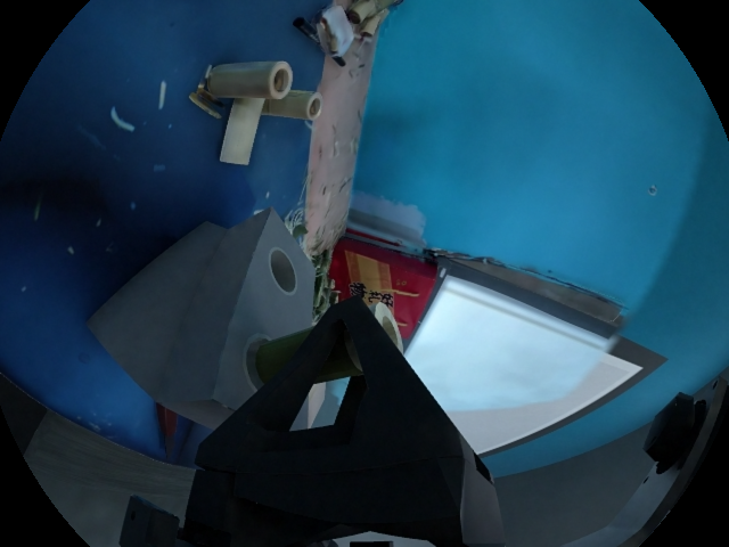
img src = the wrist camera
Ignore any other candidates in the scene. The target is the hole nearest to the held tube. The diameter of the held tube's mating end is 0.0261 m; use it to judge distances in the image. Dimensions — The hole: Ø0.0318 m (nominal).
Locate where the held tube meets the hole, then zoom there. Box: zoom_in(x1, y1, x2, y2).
zoom_in(240, 230, 460, 450)
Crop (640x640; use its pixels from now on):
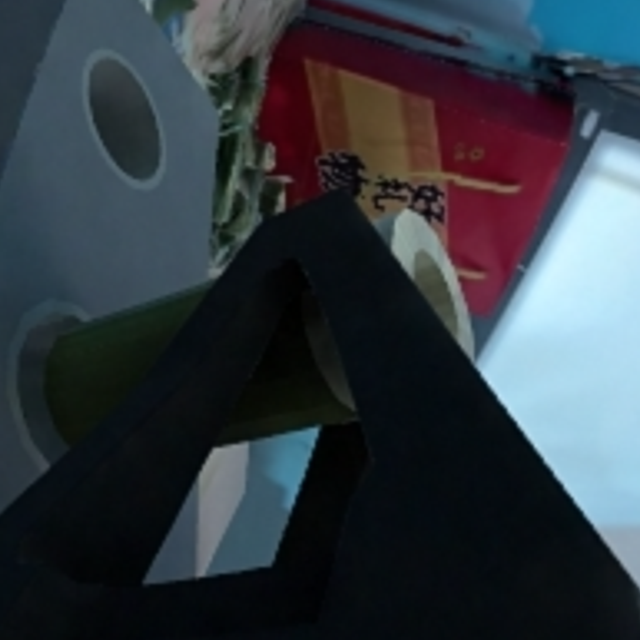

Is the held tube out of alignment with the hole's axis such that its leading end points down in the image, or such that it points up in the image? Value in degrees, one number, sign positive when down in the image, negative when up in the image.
1

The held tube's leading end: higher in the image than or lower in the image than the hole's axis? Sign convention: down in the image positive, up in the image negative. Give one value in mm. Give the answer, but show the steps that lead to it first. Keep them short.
Leading end at (98, 395), hole at (76, 398)
Gap along the axis ≈ 4.9 mm
Pushed straight in, it lands at (77, 399)
Its miss has a component of 1.8 px down in the image
Scale that way ≈ 5.58 px/mm
Offset = 1.8 / 5.58 = 0.3 mm
Answer: 0.3

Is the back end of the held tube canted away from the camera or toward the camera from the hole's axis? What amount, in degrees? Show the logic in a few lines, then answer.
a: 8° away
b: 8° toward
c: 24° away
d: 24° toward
If it were straight, the held tube would be seen about 54° from end-on
It's seen about 46° from end-on
Its back end leans 54 - 46 = 8° toward the camera, so its leading end points away from the camera
Answer: b

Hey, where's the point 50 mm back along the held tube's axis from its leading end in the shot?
(347, 328)

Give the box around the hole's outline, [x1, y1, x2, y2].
[17, 313, 128, 485]

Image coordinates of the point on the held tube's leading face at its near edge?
(46, 406)

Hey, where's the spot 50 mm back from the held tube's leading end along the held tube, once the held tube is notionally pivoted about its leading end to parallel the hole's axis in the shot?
(364, 329)
